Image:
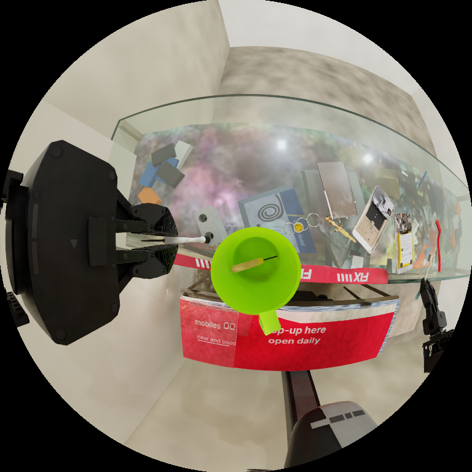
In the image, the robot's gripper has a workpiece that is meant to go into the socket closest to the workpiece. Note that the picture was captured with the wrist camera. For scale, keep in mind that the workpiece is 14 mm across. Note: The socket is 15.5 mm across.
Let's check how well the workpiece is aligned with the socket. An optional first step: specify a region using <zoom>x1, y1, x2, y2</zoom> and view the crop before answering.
<zoom>150, 180, 250, 280</zoom>
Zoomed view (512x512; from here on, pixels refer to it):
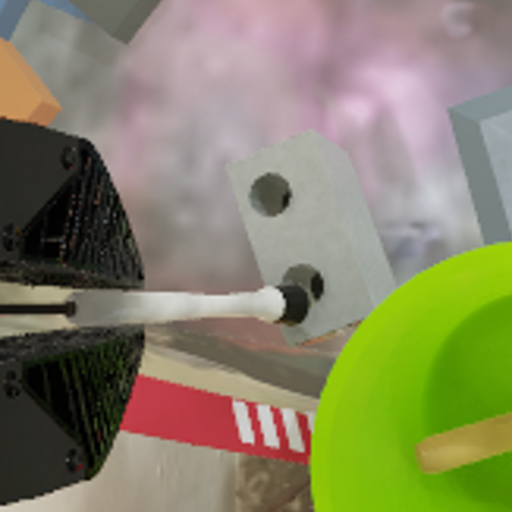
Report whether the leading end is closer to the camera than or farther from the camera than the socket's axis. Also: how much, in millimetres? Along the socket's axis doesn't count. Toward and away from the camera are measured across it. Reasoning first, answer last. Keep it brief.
Leading end at (292, 304), socket at (302, 286)
Gap along the axis ≈ 17.3 mm
Pushed straight in, it lands at (308, 303)
Its miss has a component of 6.0 px closer to the camera
Scale that way ≈ 2.76 px/mm
Offset = 6.0 / 2.76 = 2.2 mm
So: closer, 2.2 mm
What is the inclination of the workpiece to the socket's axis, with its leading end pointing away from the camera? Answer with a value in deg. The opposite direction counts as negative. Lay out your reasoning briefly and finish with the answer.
Leading end at (292, 304)
50 mm back along its center line: (193, 306)
If it were straight, that would be at (235, 307)
The difference has a component of 43.6 px farther from the camera
At about 3.36 px/mm, that's 43.6 / 3.36 = 13.0 mm
Its tail end leans asin(13.0 / 50) = 15° that way, so its leading end points closer to the camera
So: -15
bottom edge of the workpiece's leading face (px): (293, 326)
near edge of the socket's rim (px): (324, 285)
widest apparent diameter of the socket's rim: 46 px
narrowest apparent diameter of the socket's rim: 43 px
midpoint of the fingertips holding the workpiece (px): (127, 307)
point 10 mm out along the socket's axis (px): (293, 286)
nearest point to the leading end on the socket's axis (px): (286, 286)
